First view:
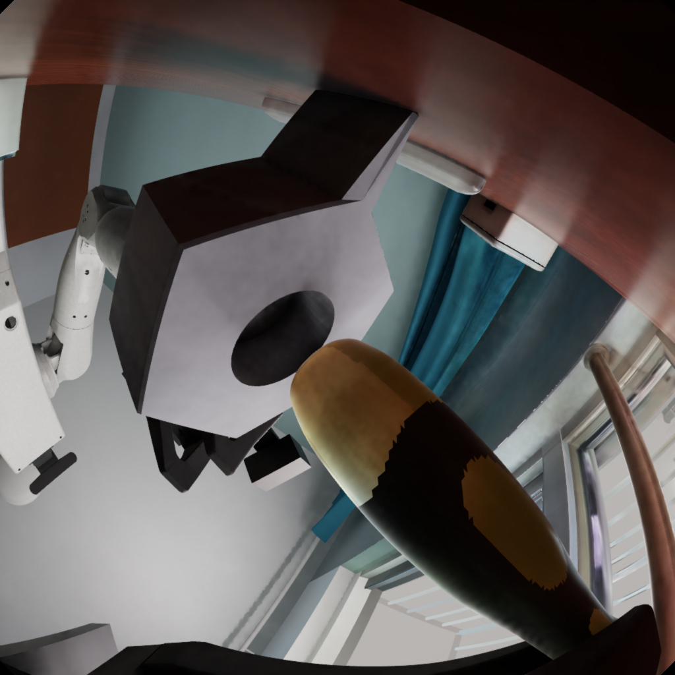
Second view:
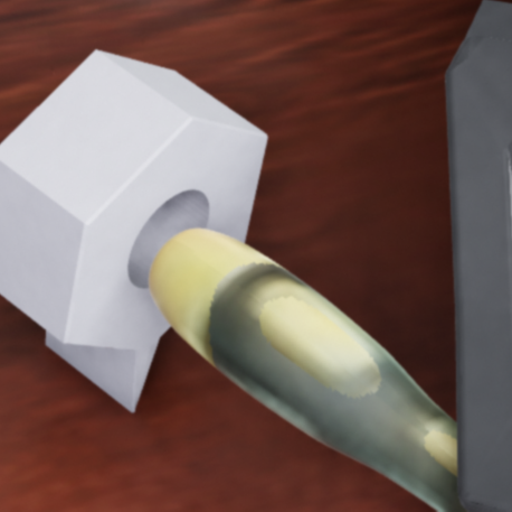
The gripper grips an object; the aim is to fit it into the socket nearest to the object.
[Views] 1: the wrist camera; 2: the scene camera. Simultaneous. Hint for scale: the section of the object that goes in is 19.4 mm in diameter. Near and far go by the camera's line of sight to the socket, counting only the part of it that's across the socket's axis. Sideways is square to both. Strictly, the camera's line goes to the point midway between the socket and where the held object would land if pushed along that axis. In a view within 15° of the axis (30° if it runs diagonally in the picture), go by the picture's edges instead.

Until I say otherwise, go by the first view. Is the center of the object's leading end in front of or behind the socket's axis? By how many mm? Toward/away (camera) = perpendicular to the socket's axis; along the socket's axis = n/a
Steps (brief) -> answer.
The first view: leading end at (316, 361), socket at (286, 342)
The second view: leading end at (171, 257), socket at (168, 239)
Let g be the gap along the axis, d the offset away from the first view's camera, and s the offset to the right in the first view
s ≈ 1.7 mm
In the first view it looks 5.7 mm out along the axis: 0.83 g + 0.56 d - 0.01 s = 5.7
In the second view it looks 2.2 mm out along the axis: 0.87 g - 0.48 d + 0.08 s = 2.2
Solving: g = 4.4 mm, d = 3.7 mm
Final answer: Behind, 3.7 mm
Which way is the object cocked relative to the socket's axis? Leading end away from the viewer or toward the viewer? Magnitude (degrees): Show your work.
Leading end at (316, 361)
50 mm back along its center line: (520, 576)
If it were straight, that would be at (531, 585)
The difference has a component of 12.7 px away from the viewer
At about 2.53 px/mm, that's 12.7 / 2.53 = 5.0 mm
Its tail end leans asin(5.0 / 50) = 6° that way, so its leading end points toward the viewer
Final answer: Toward, 6°
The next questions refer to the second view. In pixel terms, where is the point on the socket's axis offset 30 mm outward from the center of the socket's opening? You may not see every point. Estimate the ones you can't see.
(293, 330)
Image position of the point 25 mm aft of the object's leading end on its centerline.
(268, 332)
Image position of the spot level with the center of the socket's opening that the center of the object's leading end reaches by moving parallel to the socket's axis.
(153, 244)
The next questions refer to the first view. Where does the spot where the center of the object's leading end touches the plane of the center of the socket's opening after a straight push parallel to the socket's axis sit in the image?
(301, 344)
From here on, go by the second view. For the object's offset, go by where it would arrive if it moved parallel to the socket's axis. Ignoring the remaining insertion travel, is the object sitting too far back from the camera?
No.
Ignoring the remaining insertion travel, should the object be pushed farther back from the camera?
Yes.
